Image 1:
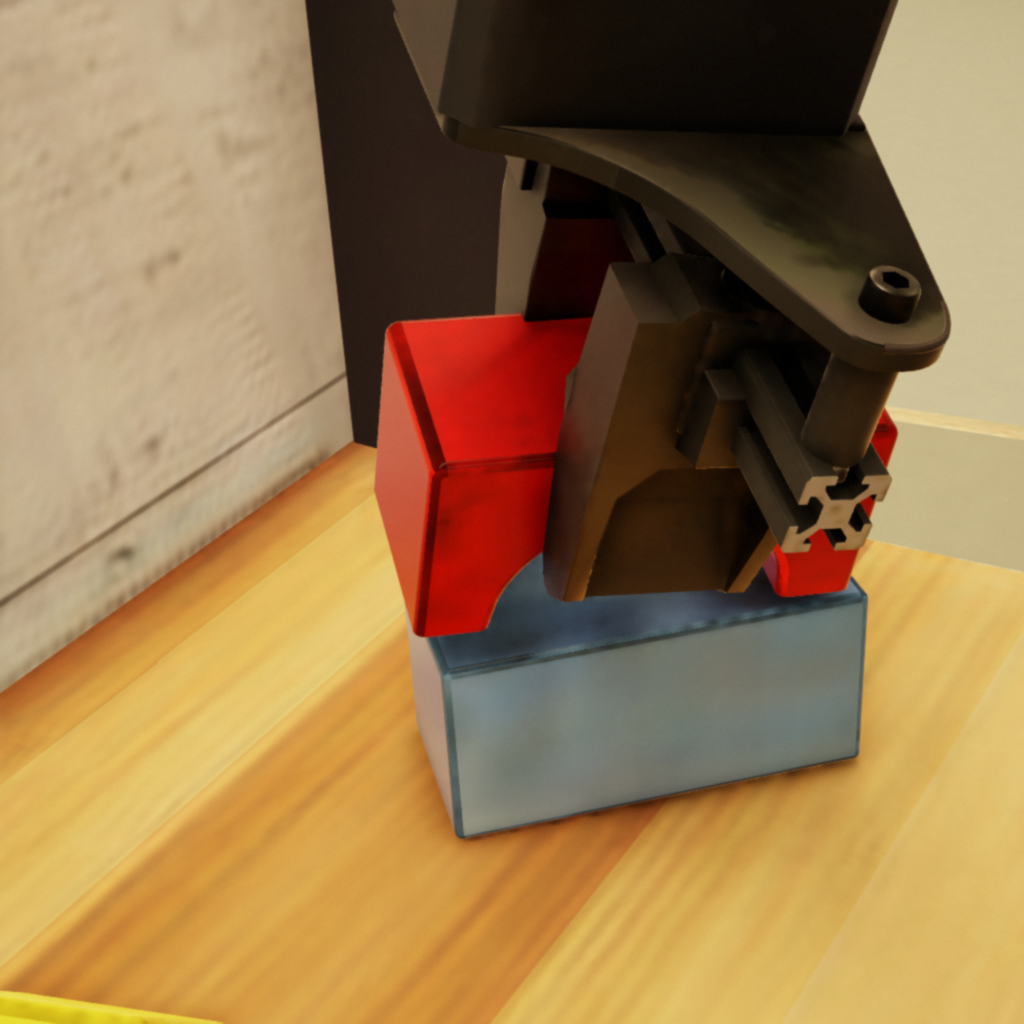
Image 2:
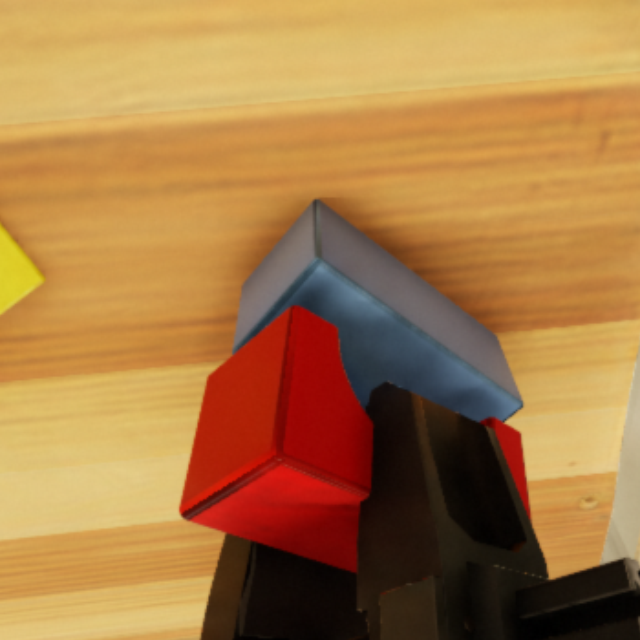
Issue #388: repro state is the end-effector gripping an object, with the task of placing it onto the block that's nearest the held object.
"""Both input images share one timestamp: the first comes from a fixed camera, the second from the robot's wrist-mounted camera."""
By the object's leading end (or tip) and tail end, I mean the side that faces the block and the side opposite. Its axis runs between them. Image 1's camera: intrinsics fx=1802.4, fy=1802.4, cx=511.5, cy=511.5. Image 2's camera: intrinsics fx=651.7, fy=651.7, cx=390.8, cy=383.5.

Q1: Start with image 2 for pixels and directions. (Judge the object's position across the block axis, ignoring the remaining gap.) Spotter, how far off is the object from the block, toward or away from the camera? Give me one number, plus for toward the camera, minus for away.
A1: +1.3 mm

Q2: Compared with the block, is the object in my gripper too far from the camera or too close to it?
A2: It's too close to the camera.

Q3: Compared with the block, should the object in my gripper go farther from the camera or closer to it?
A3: It should go farther from the camera.

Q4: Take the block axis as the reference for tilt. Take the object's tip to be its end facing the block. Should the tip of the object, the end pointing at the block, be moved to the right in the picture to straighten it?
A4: No

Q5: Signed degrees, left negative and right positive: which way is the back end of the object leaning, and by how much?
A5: -8°

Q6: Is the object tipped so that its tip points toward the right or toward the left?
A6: Its tip points toward the right.

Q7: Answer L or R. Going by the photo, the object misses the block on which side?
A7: L

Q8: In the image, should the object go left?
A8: No

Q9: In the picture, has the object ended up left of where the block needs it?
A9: Yes

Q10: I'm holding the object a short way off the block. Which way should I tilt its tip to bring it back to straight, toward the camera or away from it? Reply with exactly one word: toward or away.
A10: away

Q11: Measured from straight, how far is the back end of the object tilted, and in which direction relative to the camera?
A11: 15°, away from the camera
